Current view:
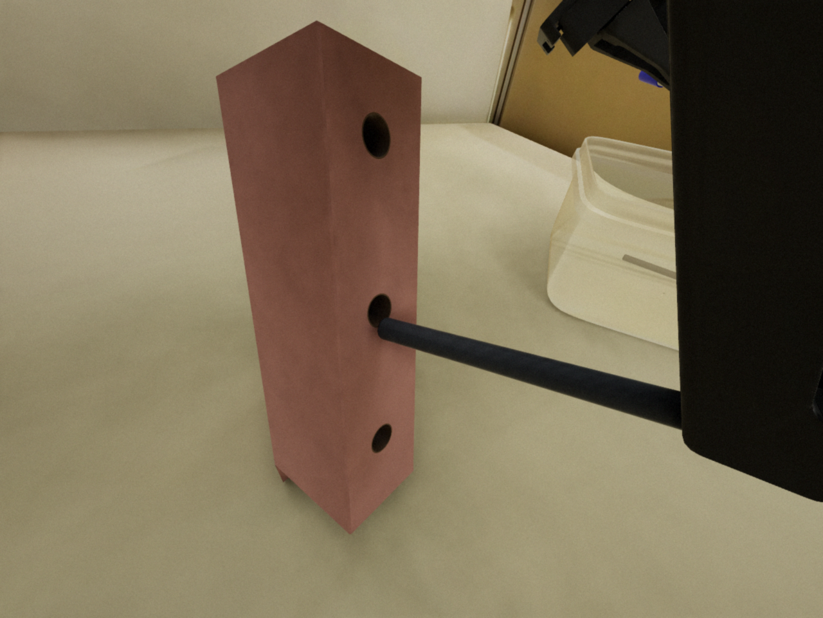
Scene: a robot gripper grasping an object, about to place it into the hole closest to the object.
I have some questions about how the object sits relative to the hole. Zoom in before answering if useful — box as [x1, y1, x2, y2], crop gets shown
[280, 220, 480, 420]
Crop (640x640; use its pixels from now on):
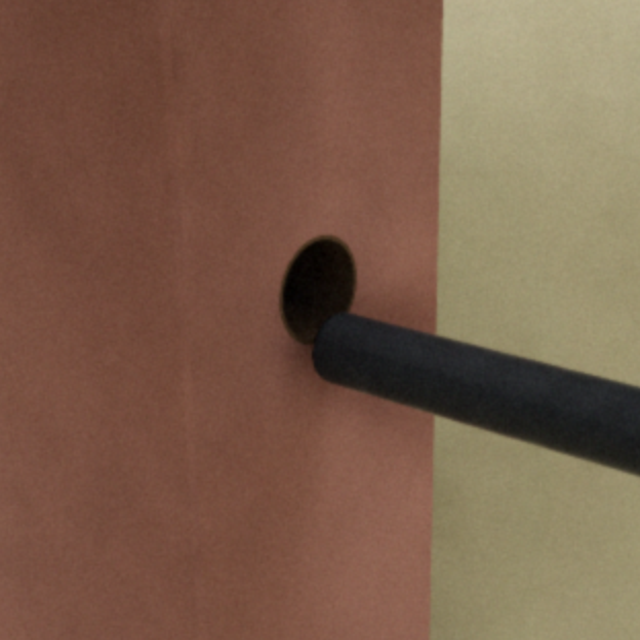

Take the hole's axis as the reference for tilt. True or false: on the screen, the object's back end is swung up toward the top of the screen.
True

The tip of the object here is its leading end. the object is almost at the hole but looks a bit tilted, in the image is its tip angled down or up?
its tip is angled down.

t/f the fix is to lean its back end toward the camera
true

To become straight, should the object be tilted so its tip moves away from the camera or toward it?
It should be tilted so its tip moves away from the camera.

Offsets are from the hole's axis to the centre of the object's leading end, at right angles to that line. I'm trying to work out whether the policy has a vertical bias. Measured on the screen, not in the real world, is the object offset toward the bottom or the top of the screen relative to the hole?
Bottom
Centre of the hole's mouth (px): (319, 290)
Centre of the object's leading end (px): (333, 346)
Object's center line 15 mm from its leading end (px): (501, 393)
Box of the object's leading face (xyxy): [310, 310, 355, 381]
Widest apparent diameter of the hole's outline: 103 px
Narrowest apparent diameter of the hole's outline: 68 px
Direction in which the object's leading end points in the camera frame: [-0.83, -0.18, 0.53]
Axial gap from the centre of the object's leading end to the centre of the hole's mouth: 2.4 mm
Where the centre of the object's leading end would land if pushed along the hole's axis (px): (311, 339)
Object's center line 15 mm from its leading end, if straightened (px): (494, 398)
